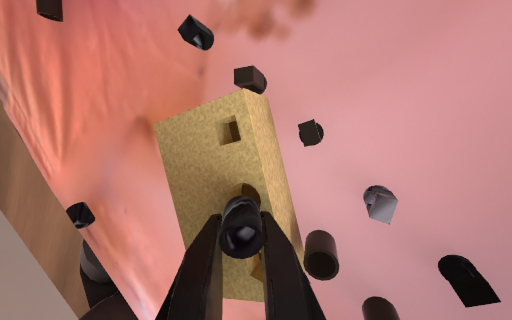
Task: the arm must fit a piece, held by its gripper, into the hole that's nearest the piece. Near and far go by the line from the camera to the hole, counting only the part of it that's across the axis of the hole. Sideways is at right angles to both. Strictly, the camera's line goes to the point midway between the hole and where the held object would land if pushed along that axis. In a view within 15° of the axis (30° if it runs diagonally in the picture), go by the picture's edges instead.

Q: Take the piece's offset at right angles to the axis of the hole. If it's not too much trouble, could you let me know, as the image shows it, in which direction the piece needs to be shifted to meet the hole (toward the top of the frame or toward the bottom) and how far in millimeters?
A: Toward the top of the frame, 2.0 mm
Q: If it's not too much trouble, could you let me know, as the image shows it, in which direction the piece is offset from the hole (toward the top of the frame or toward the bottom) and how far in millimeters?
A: Toward the bottom of the frame, 2.0 mm
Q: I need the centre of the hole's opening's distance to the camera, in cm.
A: 8.9 cm
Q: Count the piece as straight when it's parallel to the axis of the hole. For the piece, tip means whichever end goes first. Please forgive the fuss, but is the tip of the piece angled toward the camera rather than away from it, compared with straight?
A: No
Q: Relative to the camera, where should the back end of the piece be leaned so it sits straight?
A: Away from the camera
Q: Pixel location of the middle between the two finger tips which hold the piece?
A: x=241, y=215
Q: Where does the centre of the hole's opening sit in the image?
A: x=244, y=200
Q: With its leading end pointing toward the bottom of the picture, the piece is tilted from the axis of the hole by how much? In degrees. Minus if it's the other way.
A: -25
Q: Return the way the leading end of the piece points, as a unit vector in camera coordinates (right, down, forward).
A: [-0.05, -0.33, 0.94]
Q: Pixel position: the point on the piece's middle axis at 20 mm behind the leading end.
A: x=241, y=241
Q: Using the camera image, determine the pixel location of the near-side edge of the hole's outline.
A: x=257, y=190
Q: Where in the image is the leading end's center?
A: x=242, y=207
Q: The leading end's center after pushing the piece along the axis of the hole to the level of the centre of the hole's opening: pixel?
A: x=244, y=205
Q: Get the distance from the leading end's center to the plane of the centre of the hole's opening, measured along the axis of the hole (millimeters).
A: 2.7 mm
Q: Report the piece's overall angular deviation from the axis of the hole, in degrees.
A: 28 degrees
